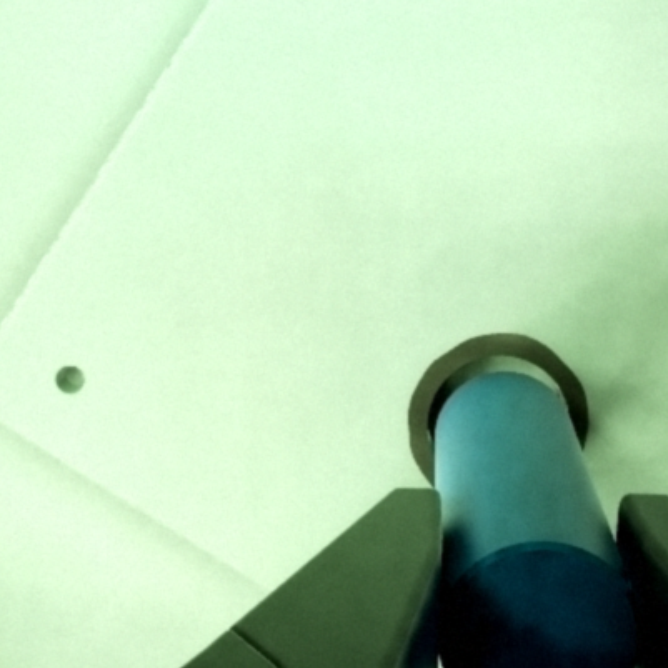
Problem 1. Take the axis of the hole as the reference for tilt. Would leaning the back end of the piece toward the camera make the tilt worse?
No
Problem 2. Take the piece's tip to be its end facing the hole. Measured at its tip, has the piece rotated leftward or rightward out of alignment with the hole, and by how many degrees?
Rightward, 3°
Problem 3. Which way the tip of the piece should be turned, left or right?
It should be turned to the left.
